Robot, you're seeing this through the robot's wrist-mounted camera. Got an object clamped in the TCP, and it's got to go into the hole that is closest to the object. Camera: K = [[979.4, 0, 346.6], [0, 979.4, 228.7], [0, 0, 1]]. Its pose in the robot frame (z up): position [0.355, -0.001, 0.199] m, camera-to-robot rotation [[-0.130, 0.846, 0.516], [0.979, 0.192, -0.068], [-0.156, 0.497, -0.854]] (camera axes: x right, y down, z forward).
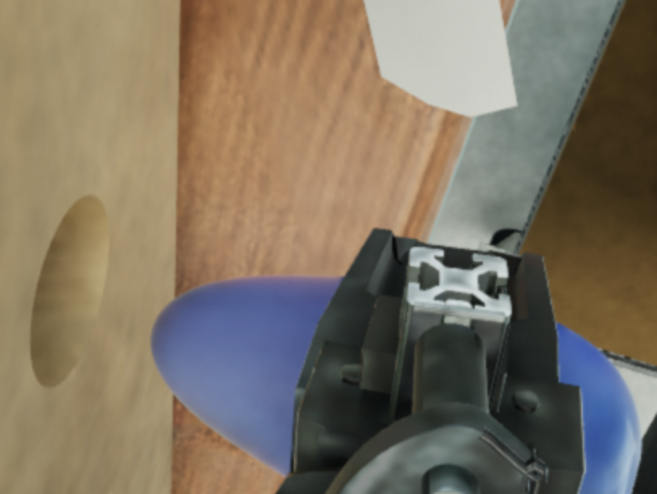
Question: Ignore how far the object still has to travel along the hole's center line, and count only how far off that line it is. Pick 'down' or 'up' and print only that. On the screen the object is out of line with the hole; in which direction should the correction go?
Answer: up
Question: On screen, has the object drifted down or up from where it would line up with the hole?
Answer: Down
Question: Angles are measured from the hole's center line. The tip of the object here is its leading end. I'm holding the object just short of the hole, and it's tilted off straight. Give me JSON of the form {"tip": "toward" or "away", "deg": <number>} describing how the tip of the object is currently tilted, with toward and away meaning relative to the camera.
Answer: {"tip": "away", "deg": 14}
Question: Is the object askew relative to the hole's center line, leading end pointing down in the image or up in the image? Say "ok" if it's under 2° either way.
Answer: up
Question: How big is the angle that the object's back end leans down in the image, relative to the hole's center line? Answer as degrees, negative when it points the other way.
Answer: +5
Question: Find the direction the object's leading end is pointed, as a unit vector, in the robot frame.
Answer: [0.08, -0.97, -0.23]
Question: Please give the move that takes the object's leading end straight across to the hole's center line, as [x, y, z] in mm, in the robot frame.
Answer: [-4.1, 0.0, 0.0]
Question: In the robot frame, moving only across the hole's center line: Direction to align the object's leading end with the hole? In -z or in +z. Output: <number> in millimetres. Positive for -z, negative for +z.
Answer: 0.0
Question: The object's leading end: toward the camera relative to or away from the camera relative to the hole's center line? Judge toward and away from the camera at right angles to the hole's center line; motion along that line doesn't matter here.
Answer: away
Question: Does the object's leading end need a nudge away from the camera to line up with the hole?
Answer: no
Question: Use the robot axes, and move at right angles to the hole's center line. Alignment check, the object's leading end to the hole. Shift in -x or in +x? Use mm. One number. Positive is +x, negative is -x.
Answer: -4.1
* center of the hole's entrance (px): (73,290)
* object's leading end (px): (157,327)
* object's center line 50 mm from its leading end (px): (435,412)
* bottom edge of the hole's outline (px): (49,389)
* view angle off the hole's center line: 72°
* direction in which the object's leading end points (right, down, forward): [-0.92, -0.23, 0.31]
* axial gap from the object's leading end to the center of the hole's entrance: 14.9 mm
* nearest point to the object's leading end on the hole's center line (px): (157,308)
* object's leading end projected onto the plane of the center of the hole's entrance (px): (73,310)
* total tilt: 14°
